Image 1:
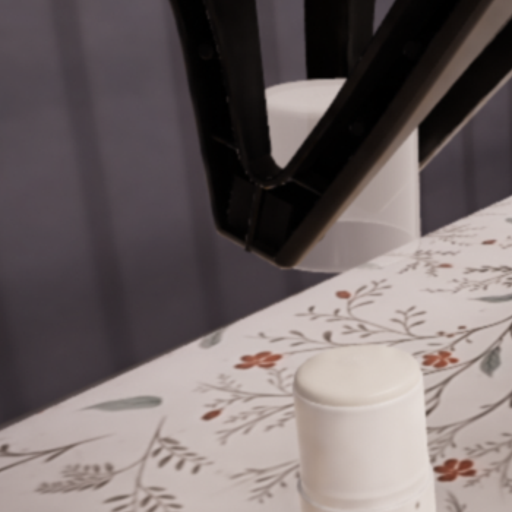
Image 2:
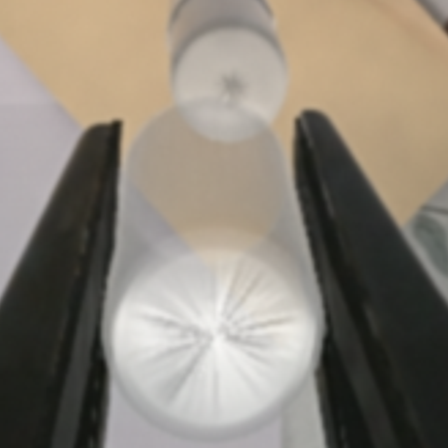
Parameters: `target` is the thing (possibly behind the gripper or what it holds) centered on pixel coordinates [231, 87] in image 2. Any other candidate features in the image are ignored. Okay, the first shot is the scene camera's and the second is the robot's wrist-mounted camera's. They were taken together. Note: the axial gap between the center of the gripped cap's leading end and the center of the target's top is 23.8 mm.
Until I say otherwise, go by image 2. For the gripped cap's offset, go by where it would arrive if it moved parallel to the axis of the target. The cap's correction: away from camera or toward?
Toward the camera.
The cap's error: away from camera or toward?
Away from the camera.
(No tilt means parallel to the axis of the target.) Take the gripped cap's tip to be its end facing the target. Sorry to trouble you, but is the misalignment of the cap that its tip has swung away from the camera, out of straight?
No
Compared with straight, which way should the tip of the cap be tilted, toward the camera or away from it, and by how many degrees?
Away from the camera, 3°
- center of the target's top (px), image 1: [356, 359]
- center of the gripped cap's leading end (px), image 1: [342, 244]
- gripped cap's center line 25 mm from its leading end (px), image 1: [336, 94]
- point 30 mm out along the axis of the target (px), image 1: [342, 198]
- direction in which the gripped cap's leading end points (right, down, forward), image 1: [-0.01, 0.94, 0.35]
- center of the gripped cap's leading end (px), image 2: [205, 181]
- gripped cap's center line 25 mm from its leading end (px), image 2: [214, 334]
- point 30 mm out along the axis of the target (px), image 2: [249, 187]
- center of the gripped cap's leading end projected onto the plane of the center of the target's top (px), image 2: [200, 103]
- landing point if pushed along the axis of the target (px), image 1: [352, 375]
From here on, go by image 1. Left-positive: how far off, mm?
0.8 mm
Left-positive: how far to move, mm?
-0.8 mm
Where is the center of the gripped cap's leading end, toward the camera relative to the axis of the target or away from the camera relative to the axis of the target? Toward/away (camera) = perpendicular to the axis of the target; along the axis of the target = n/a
toward
